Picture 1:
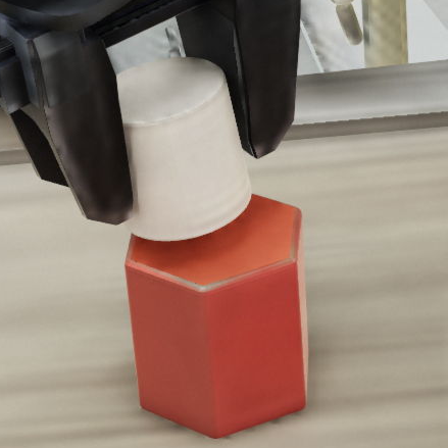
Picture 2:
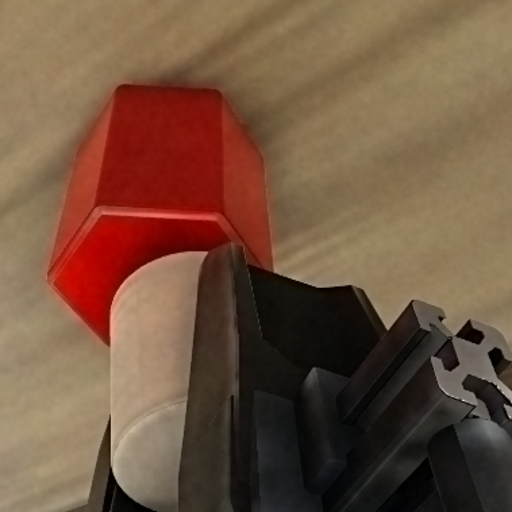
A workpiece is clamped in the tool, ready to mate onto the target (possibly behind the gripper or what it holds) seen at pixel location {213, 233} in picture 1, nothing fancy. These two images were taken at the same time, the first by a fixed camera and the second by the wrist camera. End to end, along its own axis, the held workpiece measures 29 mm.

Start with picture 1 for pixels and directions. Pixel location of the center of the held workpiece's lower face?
(187, 206)
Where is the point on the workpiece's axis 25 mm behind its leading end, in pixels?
(162, 106)
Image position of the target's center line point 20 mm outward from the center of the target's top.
(207, 153)
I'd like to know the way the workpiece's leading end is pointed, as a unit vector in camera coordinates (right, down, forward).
[0.24, 0.84, 0.49]
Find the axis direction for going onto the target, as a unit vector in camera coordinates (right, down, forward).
[0.11, 0.84, 0.53]
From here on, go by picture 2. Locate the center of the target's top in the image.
(159, 288)
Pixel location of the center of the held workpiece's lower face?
(191, 310)
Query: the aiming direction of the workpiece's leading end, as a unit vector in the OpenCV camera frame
[-0.04, -0.53, 0.85]
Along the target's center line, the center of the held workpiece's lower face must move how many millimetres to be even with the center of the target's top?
5.4 mm
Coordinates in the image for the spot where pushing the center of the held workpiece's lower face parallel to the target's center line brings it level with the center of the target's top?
(192, 287)
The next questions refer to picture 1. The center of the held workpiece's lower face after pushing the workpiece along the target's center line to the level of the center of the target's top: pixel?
(188, 227)
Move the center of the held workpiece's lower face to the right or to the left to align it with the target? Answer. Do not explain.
Right
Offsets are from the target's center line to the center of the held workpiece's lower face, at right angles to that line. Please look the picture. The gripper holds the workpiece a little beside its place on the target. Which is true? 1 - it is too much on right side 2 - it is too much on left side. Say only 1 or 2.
2
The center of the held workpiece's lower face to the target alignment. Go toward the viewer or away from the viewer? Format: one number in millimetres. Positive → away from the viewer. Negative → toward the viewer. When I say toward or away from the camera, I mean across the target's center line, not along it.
-3.1
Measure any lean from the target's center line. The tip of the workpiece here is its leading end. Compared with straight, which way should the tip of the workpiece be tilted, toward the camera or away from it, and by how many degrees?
Away from the camera, 2°
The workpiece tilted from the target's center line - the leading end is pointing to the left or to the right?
Right
